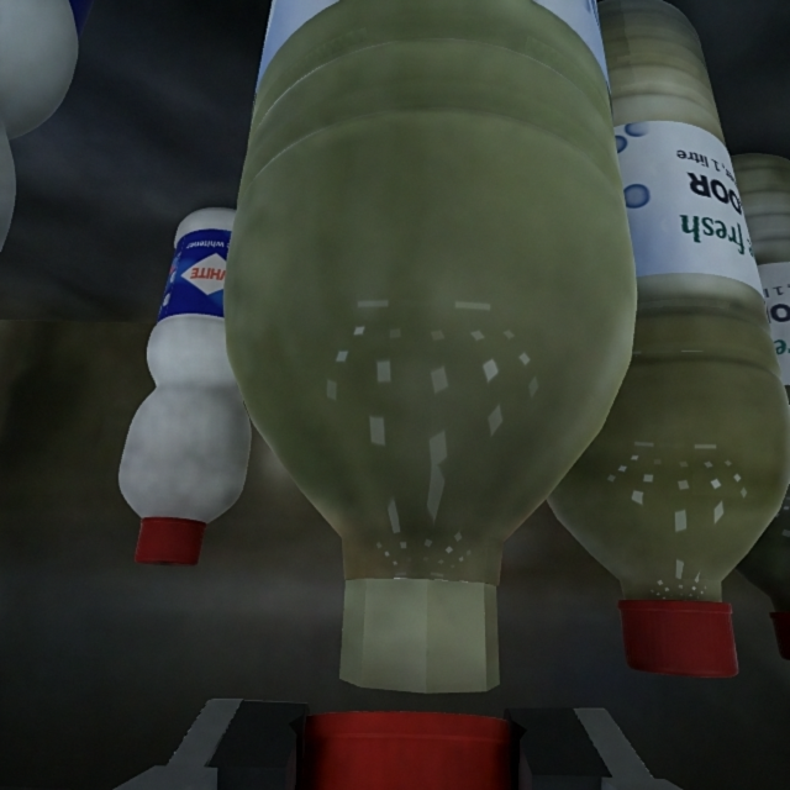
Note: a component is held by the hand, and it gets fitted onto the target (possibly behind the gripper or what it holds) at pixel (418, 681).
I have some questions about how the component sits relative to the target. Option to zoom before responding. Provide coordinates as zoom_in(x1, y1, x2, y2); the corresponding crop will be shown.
zoom_in(260, 490, 560, 790)
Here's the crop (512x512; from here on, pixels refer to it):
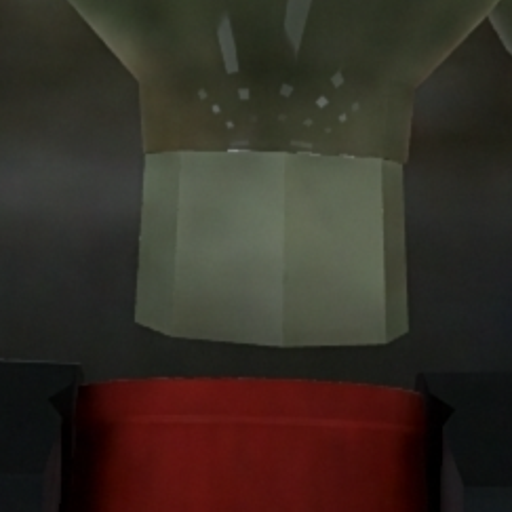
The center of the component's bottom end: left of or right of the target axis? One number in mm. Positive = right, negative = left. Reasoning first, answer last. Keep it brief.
Leading end at (248, 393), target at (269, 327)
Gap along the axis ≈ 5.0 mm
Pushed straight on, it lands at (250, 329)
Its miss has a component of 19.4 px left
Scale that way ≈ 10.85 px/mm
Offset = 19.4 / 10.85 = 1.8 mm
Answer: -1.8
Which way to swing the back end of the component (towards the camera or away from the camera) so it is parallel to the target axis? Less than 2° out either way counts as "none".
Away
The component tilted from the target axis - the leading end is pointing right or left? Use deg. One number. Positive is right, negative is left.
-1
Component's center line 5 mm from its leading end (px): (248, 461)
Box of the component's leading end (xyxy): [73, 377, 425, 405]
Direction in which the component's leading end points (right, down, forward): [0.02, -0.82, 0.58]
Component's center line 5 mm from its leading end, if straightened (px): (247, 459)
